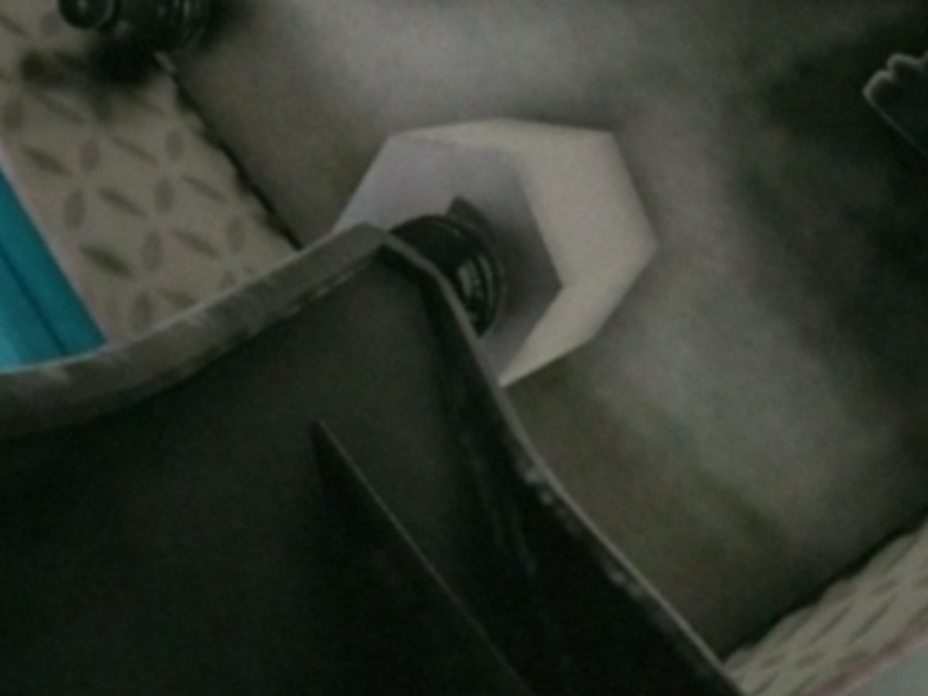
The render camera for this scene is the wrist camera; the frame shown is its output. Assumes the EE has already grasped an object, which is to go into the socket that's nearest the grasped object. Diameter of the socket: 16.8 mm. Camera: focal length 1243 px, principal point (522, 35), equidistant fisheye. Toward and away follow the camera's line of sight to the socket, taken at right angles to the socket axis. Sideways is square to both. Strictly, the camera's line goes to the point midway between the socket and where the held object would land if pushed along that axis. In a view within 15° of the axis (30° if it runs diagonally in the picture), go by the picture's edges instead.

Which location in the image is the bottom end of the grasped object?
(443, 279)
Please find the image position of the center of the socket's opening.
(439, 262)
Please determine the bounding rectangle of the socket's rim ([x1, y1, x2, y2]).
[378, 190, 504, 333]
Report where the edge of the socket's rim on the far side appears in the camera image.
(382, 281)
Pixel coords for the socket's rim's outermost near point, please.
(499, 242)
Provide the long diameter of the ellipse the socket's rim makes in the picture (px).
145 px
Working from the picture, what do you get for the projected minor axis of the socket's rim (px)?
122 px
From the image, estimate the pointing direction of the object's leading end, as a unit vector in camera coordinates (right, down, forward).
[0.42, -0.08, 0.90]
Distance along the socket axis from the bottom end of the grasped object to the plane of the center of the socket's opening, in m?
0.0016 m
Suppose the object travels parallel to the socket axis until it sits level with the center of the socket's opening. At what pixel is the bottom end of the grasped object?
(450, 277)
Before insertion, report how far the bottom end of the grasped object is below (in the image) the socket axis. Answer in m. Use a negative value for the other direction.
0.0020
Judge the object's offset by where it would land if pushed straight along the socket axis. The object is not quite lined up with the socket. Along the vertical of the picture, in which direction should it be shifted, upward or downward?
Upward
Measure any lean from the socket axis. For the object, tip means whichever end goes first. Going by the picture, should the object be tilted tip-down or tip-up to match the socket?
tip-down
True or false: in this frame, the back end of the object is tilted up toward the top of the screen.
False
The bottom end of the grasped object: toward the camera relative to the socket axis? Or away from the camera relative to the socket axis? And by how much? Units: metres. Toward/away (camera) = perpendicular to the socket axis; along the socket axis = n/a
toward, 0.0008 m
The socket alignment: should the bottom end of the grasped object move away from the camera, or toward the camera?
away
